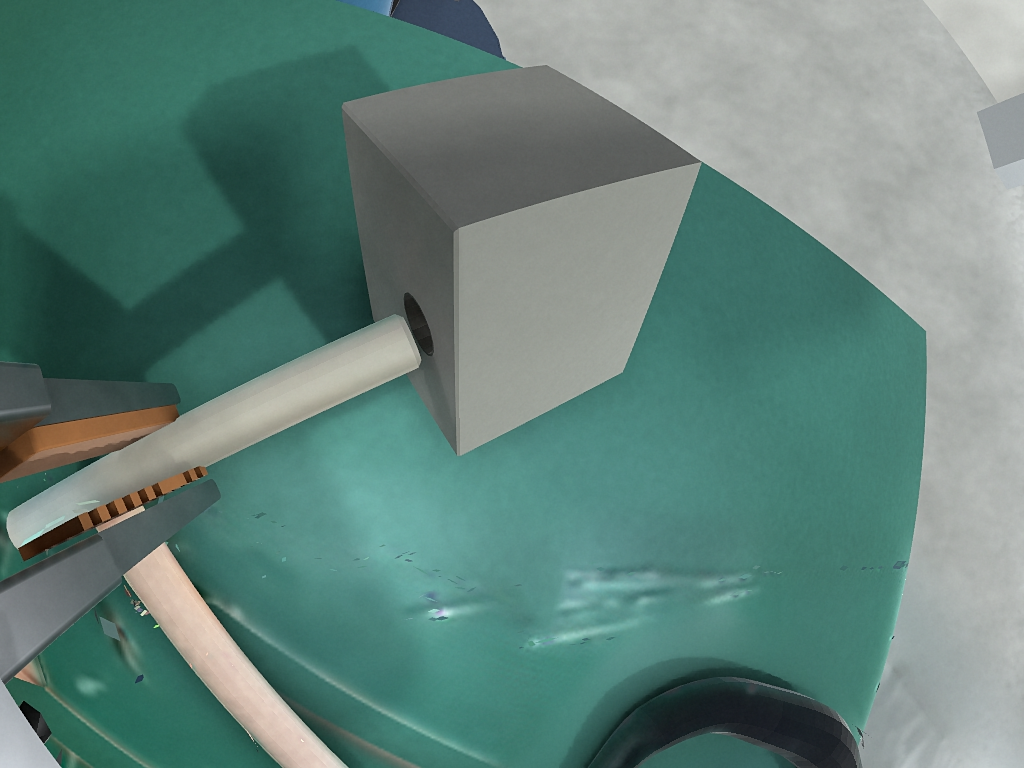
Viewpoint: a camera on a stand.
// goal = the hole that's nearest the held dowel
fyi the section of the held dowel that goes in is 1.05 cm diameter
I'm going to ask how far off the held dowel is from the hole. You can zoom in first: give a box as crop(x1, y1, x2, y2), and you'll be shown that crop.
crop(220, 230, 460, 470)
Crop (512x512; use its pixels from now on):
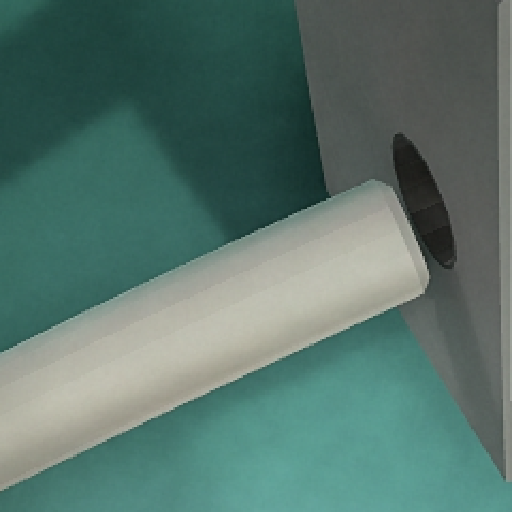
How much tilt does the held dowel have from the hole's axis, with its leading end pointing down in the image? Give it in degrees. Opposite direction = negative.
-1
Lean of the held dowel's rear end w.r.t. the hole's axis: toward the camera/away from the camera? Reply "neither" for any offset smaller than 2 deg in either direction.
Away
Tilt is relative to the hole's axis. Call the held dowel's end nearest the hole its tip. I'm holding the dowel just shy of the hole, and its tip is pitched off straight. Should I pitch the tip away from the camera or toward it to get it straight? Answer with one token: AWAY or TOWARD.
AWAY
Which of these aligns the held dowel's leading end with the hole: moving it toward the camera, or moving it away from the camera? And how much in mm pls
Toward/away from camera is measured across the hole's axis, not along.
2.3 mm toward
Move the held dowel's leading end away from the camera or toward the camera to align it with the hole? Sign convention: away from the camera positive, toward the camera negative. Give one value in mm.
-2.3
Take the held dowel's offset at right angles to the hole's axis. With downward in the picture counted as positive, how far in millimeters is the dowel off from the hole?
+1.9 mm
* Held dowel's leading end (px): (408, 231)
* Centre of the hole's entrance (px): (422, 201)
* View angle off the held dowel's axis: 86 deg
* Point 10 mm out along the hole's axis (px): (312, 247)
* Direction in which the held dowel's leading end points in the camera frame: [0.89, -0.41, 0.21]
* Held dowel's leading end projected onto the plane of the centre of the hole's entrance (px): (424, 224)
